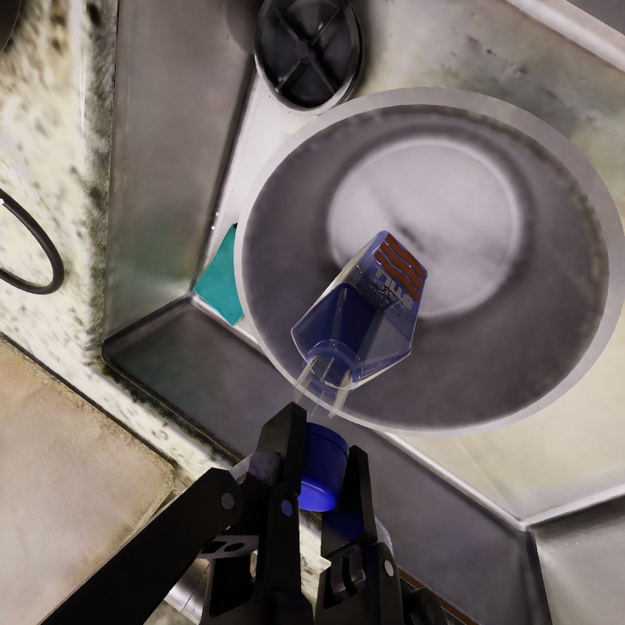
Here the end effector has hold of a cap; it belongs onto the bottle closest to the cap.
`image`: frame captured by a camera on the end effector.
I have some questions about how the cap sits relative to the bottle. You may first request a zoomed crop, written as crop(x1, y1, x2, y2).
crop(230, 310, 410, 490)
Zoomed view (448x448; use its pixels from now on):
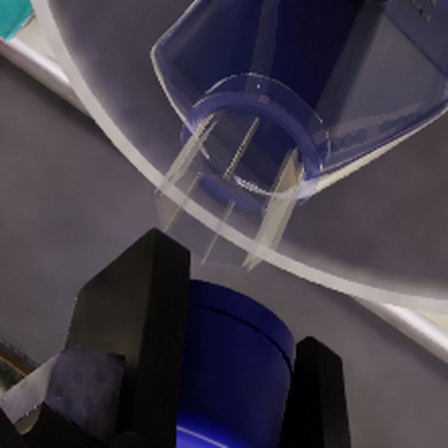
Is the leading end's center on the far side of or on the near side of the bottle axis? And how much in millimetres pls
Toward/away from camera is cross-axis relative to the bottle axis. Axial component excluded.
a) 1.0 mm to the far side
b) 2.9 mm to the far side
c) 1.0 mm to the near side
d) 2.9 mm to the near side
b
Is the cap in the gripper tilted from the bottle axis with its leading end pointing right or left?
Left
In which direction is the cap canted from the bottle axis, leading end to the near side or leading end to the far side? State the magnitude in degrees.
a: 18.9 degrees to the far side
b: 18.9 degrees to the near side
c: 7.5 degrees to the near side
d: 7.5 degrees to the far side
c
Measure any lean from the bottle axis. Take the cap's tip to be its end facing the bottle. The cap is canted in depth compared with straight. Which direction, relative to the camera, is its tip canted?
Toward the camera
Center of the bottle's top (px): x=213, y=222
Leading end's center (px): x=207, y=329
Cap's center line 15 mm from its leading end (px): x=184, y=415
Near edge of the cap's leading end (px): x=232, y=289
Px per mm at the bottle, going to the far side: 3.4
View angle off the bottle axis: 49.0 degrees
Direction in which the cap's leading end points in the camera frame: [0.25, -0.62, 0.74]
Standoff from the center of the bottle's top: 19.7 mm
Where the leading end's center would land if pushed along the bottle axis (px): x=244, y=250
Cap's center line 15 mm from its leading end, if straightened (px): x=172, y=403
